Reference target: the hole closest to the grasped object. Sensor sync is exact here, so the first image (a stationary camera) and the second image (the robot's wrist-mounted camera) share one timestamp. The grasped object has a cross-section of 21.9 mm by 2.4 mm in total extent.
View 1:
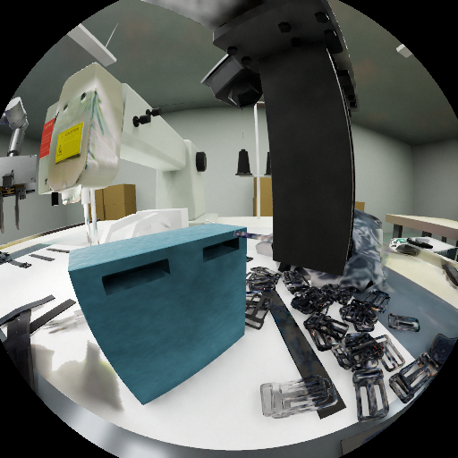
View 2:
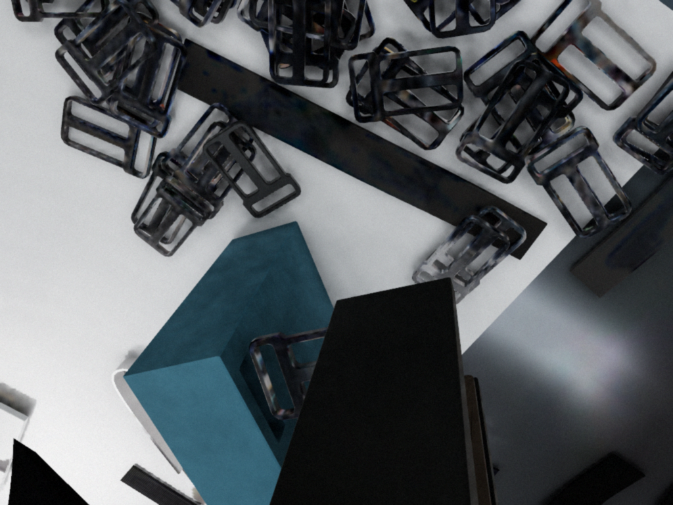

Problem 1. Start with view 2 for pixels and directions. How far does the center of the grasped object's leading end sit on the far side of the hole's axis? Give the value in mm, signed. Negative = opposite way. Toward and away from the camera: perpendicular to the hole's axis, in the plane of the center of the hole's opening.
-11

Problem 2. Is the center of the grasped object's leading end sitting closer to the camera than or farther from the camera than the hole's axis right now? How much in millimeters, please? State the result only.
11 mm closer

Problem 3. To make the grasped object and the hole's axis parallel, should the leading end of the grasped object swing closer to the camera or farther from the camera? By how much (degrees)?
0°

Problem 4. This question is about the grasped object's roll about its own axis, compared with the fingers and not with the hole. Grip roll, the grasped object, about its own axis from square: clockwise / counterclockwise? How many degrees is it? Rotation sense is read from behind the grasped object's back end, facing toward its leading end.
15° clockwise

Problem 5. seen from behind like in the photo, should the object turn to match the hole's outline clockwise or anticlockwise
anticlockwise

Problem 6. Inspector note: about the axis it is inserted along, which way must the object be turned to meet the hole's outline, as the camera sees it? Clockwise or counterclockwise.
counterclockwise

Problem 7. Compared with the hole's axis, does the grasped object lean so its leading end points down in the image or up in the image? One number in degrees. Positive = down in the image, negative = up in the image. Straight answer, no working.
0
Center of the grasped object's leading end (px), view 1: [245, 234]
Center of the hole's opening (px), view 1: [222, 248]
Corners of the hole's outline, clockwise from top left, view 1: [202, 248], [239, 236], [239, 249], [203, 262]
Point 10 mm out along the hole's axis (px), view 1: [238, 252]
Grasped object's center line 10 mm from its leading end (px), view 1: [262, 237]
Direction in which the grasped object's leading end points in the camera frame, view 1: [-0.76, -0.11, 0.64]
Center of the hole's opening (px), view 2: [263, 398]
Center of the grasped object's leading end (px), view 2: [261, 380]
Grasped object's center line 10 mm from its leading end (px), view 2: [297, 373]
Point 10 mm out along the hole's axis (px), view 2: [296, 392]
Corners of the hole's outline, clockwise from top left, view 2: [247, 352], [285, 425], [279, 444], [238, 369]
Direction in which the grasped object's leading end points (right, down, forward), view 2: [-0.92, 0.25, 0.29]
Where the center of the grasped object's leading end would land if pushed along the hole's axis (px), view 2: [240, 384]
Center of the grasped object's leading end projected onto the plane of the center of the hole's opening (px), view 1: [235, 233]
